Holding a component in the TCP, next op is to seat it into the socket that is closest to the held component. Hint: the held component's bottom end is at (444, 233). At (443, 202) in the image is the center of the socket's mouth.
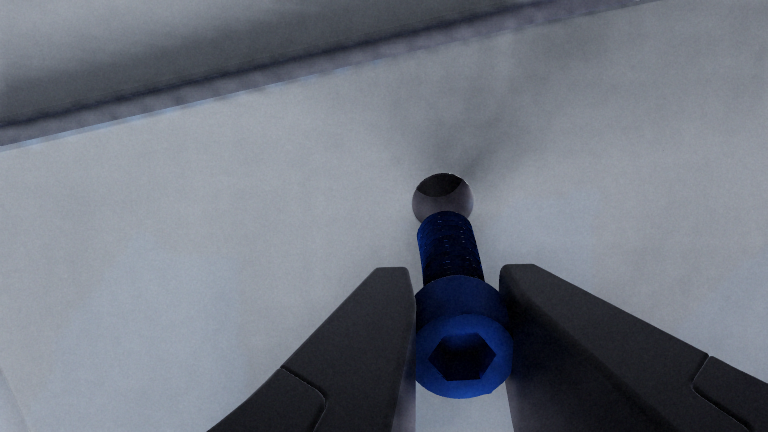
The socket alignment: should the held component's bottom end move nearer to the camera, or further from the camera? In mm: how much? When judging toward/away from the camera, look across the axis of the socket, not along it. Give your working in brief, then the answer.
Leading end at (444, 233), socket at (443, 202)
Gap along the axis ≈ 7.8 mm
Pushed straight in, it lands at (441, 212)
Its miss has a component of 9.6 px further from the camera
Scale that way ≈ 6.23 px/mm
Offset = 9.6 / 6.23 = 1.5 mm
Final answer: nearer, 1.5 mm
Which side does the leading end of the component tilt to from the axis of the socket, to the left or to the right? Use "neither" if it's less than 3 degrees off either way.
neither
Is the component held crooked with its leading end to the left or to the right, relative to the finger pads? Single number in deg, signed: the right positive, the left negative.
2
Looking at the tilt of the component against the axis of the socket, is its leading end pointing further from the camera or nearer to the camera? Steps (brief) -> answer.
Leading end at (444, 233)
20 mm back along its center line: (456, 315)
If it were straight, that would be at (457, 298)
The difference has a component of 17.2 px further from the camera
At about 7.32 px/mm, that's 17.2 / 7.32 = 2.3 mm
Its rear end leans asin(2.3 / 20) = 7° that way, so its leading end points nearer to the camera
Final answer: nearer
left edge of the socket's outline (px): (412, 208)
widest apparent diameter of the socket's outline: 61 px
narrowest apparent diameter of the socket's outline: 56 px
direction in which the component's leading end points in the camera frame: [-0.01, -0.48, 0.88]
